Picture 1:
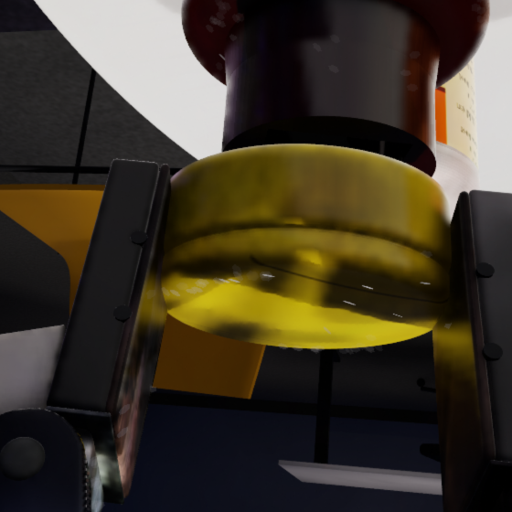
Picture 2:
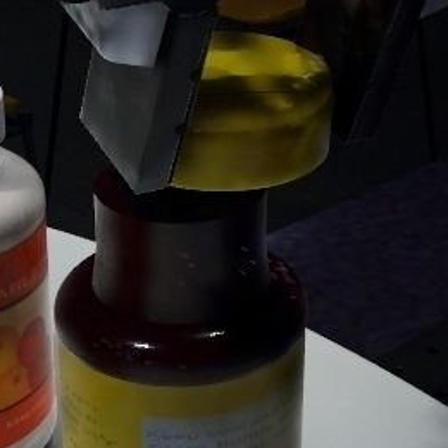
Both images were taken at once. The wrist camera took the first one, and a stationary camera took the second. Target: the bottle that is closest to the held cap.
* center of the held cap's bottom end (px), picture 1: (303, 210)
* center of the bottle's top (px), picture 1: (326, 167)
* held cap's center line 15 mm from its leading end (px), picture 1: (299, 312)
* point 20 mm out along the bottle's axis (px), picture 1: (322, 291)
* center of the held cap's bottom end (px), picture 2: (220, 142)
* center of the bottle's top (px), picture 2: (180, 184)
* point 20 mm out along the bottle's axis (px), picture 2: (179, 86)
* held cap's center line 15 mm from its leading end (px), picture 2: (221, 66)
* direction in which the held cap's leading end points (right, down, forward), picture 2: [-0.03, 0.91, 0.42]
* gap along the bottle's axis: 11 mm
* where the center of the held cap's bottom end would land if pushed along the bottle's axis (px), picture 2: (220, 195)
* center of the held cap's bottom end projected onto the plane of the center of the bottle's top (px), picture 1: (306, 141)

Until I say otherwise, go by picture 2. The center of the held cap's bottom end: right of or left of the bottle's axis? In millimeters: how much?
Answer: right, 7 mm

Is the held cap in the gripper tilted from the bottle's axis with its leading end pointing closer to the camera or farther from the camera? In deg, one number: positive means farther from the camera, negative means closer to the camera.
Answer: 1

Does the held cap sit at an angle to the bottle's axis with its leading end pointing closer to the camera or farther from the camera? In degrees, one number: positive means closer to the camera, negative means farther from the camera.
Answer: -1

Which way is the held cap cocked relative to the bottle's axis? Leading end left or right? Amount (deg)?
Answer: 0 degrees

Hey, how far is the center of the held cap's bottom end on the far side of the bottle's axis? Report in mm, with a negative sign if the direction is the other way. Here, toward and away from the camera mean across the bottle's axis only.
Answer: -5

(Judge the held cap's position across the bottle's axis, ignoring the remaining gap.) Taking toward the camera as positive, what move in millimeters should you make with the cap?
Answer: -5 mm
